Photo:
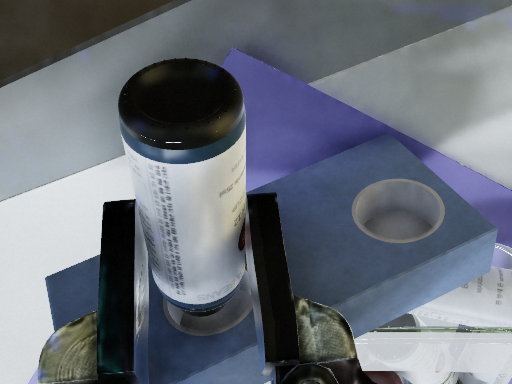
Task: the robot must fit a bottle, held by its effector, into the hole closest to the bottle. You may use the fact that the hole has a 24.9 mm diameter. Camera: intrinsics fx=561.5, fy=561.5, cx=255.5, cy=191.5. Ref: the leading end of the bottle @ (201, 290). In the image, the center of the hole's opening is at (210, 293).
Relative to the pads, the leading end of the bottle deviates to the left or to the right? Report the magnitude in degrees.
0°
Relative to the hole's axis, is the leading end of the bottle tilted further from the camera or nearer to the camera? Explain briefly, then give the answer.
Leading end at (201, 290)
50 mm back along its center line: (188, 167)
If it were straight, that would be at (149, 152)
The difference has a component of 23.3 px nearer to the camera
At about 2.79 px/mm, that's 23.3 / 2.79 = 8.4 mm
Its back end leans asin(8.4 / 50) = 10° that way, so its leading end points further from the camera
Final answer: further
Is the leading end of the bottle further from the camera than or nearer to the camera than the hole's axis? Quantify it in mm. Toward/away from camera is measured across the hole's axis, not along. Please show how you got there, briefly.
Leading end at (201, 290), hole at (210, 293)
Gap along the axis ≈ 3.0 mm
Pushed straight in, it lands at (204, 297)
Its miss has a component of 1.2 px nearer to the camera
Scale that way ≈ 2.77 px/mm
Offset = 1.2 / 2.77 = 0.4 mm
Final answer: 0.4 mm nearer
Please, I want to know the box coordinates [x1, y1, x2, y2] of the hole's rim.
[167, 259, 253, 331]
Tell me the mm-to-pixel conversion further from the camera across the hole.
2.8
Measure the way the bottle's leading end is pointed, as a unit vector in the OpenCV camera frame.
[-0.02, 0.65, 0.76]
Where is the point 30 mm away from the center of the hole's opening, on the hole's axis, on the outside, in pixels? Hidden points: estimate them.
(183, 220)
